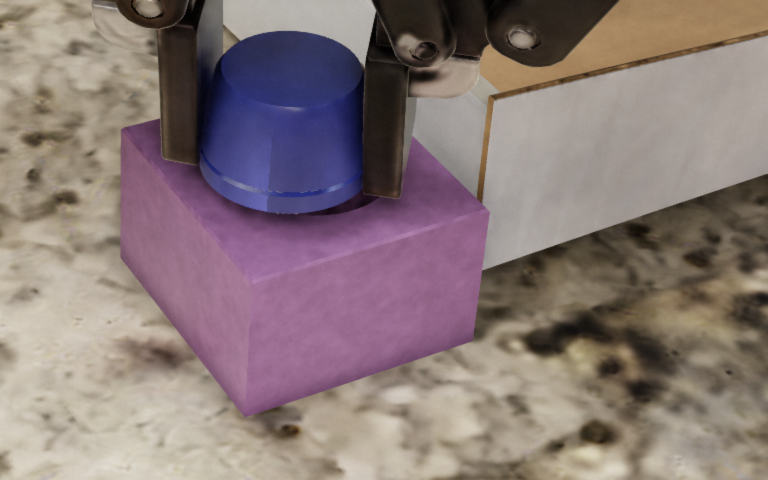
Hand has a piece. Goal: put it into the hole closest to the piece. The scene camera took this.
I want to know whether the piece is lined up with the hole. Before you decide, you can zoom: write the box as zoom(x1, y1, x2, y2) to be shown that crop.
zoom(80, 0, 500, 420)
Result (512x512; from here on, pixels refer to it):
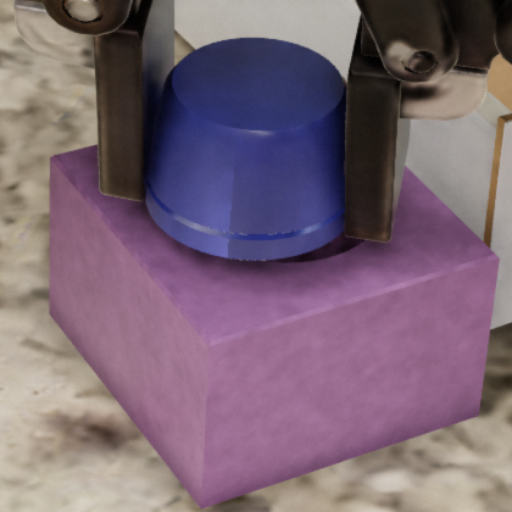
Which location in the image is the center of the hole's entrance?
[279, 201]
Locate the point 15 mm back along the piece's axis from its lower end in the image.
[255, 120]
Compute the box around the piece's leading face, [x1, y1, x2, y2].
[145, 144, 355, 265]
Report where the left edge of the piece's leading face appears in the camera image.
[145, 196]
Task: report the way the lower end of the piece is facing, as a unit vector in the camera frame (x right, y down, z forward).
[-0.07, 0.79, 0.61]
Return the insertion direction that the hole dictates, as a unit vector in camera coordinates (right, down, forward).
[-0.08, 0.80, 0.60]
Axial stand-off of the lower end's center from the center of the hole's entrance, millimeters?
8 mm
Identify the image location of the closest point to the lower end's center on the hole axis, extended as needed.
[282, 160]
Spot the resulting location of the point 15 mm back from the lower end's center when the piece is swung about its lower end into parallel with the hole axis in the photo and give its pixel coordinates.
[255, 119]
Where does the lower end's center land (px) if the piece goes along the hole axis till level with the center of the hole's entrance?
[248, 243]
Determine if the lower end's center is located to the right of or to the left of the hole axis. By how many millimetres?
4 mm left
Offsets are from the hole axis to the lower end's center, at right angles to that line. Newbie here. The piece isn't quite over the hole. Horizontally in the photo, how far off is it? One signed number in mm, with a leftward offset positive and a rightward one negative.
+4 mm
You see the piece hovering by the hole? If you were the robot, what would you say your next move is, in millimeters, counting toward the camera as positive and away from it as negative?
-12 mm
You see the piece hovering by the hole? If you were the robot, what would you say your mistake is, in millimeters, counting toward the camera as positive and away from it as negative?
+12 mm
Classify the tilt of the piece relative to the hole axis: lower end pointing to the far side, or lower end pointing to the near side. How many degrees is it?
1° to the far side
